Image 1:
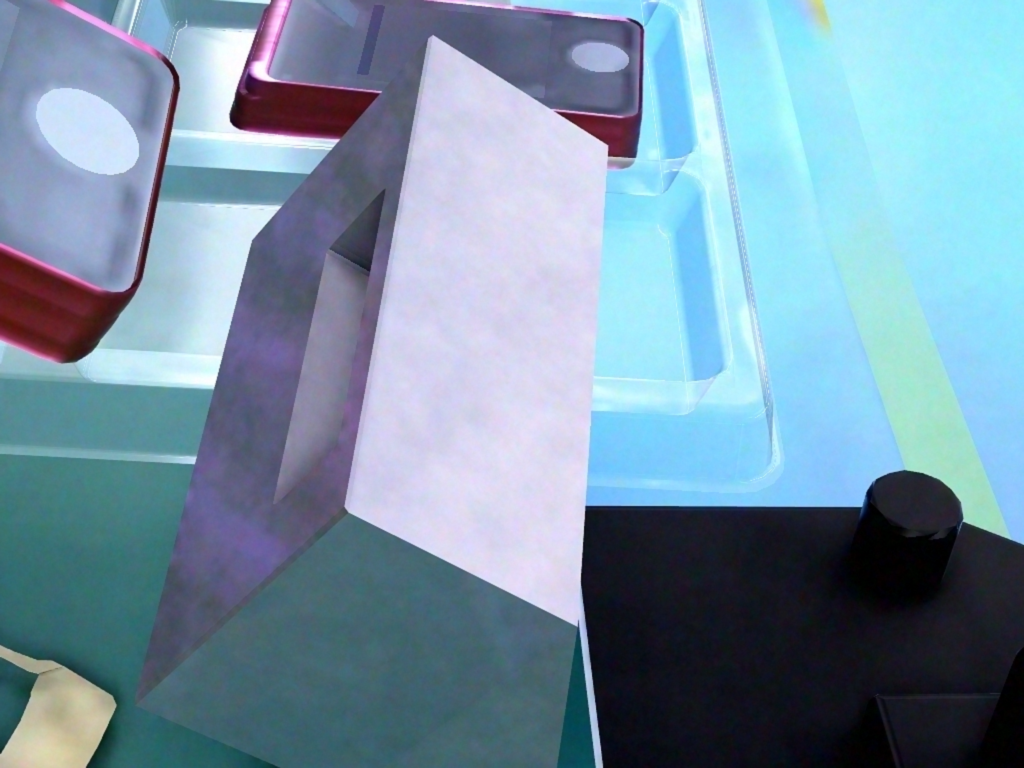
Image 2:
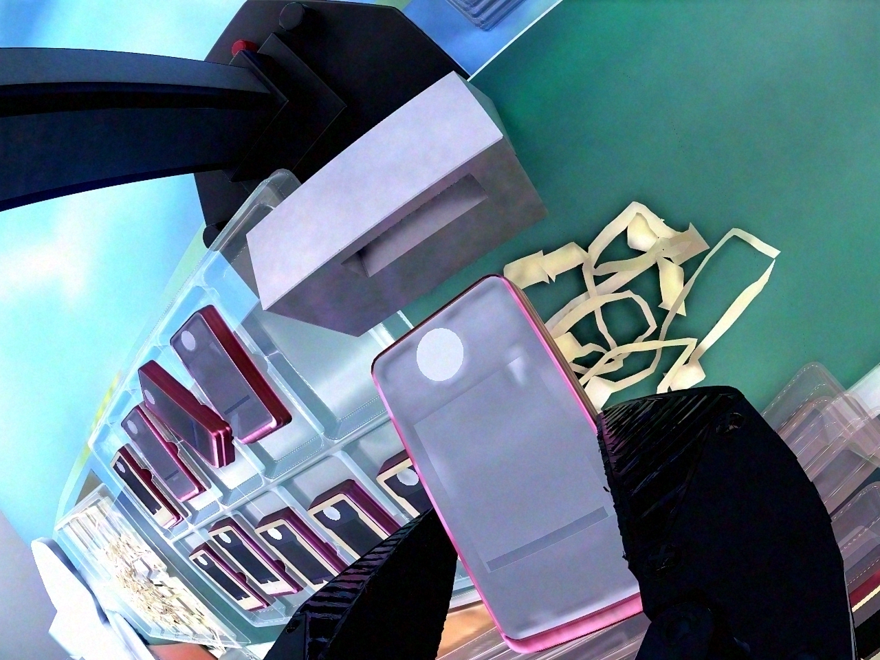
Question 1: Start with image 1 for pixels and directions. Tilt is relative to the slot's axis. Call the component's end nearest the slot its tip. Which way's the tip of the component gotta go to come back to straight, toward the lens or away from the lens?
Toward

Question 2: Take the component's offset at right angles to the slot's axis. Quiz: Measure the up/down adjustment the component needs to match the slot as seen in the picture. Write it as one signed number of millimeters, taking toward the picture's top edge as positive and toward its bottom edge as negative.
-3 mm

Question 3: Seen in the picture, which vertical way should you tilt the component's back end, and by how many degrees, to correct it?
Up, 3°

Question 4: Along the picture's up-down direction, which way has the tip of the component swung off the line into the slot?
Upward

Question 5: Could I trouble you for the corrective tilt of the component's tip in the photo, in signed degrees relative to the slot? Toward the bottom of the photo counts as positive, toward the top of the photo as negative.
+3°

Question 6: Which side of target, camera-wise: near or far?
Far.

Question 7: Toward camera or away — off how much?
6 mm away from the camera.
